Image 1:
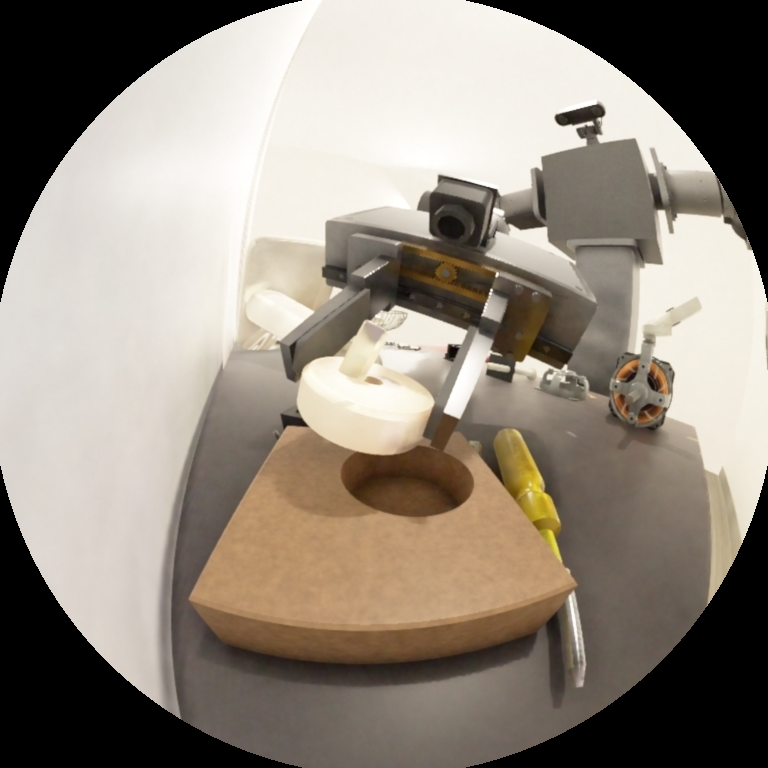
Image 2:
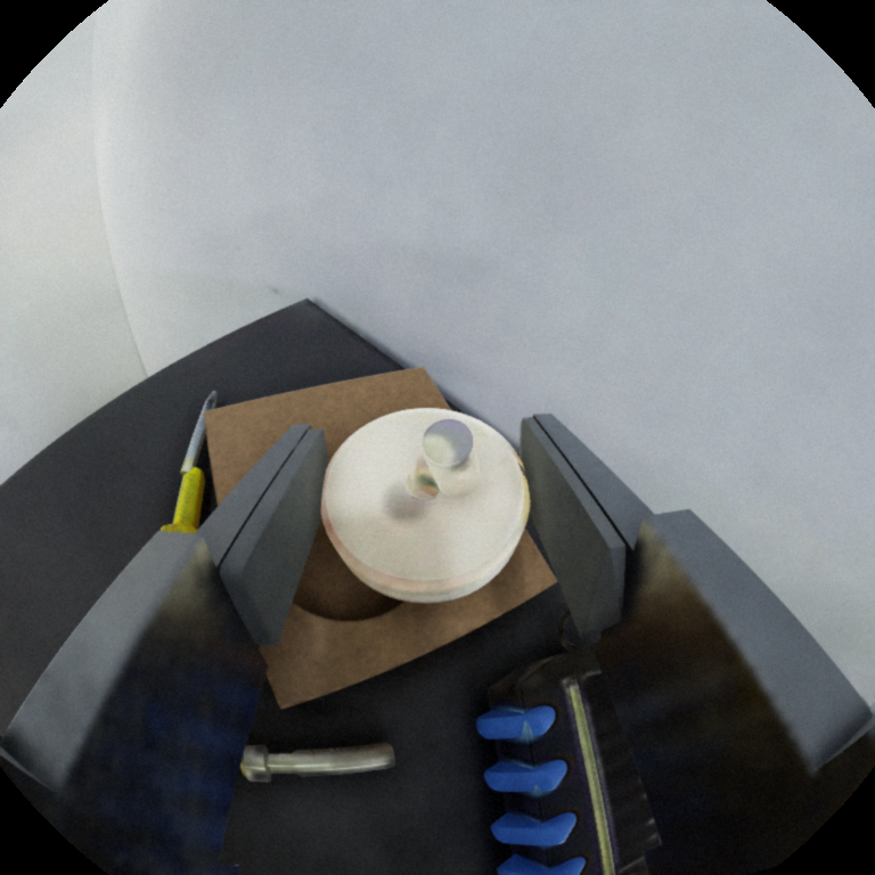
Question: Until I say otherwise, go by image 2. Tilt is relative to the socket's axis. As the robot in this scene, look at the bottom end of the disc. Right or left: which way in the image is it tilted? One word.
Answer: right
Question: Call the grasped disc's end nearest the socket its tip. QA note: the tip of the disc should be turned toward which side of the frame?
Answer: Left
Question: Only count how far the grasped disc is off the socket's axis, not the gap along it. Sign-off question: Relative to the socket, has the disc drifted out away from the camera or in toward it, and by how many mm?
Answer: Out away from the camera, 4.1 mm
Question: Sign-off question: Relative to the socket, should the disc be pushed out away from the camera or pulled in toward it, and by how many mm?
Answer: In toward the camera, 4.1 mm
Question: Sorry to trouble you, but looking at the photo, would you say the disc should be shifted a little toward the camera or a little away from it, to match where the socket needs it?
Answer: toward
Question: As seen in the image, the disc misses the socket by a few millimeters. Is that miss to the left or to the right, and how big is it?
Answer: To the right, 16.2 mm
